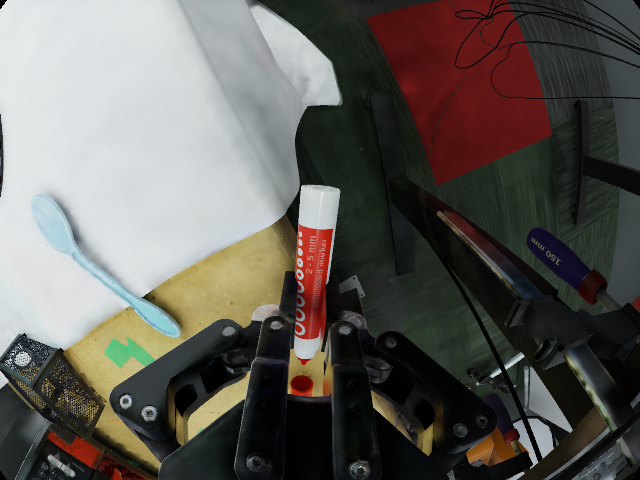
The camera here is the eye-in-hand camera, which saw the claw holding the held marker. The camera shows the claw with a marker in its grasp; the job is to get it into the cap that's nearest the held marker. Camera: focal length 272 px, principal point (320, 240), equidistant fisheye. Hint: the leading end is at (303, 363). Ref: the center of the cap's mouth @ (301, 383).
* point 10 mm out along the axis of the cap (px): (302, 375)
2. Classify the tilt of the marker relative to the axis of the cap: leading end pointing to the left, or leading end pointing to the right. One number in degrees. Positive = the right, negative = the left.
-1
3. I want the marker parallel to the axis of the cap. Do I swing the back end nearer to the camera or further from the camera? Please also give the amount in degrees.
nearer, 5 degrees
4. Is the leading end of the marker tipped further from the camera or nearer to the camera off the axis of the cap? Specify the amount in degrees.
nearer, 5 degrees
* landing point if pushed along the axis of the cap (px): (302, 388)
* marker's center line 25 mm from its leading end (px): (306, 333)
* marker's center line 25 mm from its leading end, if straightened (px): (305, 335)
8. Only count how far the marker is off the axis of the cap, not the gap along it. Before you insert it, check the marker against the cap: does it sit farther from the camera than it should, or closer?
Closer
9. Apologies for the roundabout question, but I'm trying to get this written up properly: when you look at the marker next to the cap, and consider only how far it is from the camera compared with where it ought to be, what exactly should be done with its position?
Move it farther from the camera
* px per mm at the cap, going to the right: 1.4
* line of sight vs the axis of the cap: 36 degrees
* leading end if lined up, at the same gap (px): (303, 358)
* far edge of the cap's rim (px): (302, 376)
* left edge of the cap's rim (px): (292, 382)
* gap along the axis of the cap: 28 mm
